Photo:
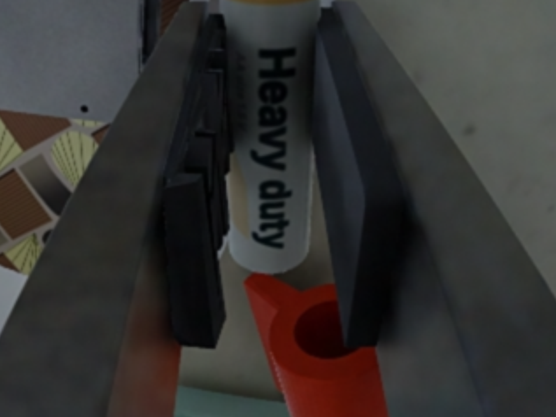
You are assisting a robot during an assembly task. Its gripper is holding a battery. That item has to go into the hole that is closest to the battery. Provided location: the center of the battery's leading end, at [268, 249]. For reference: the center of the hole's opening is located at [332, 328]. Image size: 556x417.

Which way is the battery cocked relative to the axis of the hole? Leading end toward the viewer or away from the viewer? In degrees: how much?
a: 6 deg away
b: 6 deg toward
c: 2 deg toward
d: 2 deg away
d
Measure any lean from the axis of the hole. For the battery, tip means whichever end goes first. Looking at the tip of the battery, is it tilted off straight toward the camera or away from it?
Away
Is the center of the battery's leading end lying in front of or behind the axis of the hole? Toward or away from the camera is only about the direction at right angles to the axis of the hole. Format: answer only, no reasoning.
Behind
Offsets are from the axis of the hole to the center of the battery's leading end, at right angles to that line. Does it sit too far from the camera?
Yes.
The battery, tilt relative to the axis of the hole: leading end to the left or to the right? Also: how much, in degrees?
Left, 10 deg
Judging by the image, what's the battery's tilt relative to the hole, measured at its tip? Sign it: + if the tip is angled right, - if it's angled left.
-10°
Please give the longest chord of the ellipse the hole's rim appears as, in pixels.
78 px
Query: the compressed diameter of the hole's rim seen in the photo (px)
58 px
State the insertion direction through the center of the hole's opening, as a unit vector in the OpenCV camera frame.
[0.17, 0.90, 0.40]
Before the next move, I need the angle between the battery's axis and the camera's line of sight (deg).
48 deg
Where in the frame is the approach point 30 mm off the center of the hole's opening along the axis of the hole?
[312, 216]
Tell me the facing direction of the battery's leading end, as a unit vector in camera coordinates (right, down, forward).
[-0.01, 0.91, 0.42]
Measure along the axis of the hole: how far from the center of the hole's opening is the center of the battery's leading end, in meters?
0.0225 m
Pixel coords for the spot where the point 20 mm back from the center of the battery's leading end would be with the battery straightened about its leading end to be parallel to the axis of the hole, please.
[246, 157]
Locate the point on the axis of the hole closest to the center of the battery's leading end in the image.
[317, 248]
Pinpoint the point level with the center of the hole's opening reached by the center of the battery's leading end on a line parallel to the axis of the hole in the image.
[288, 328]
